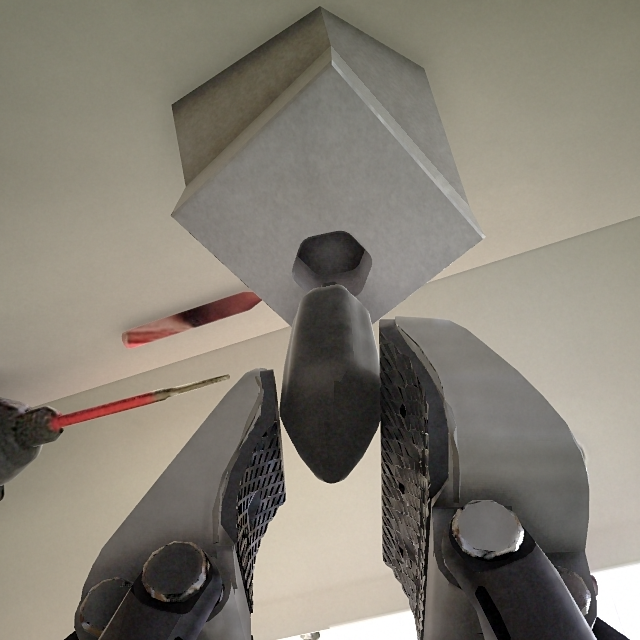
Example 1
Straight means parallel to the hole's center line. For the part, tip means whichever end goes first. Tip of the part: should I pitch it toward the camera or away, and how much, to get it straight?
Away, 5.1°
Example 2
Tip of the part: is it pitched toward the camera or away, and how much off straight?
Toward, 5.1°
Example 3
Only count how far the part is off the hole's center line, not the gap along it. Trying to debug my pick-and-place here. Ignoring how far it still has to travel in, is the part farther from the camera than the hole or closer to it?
Farther
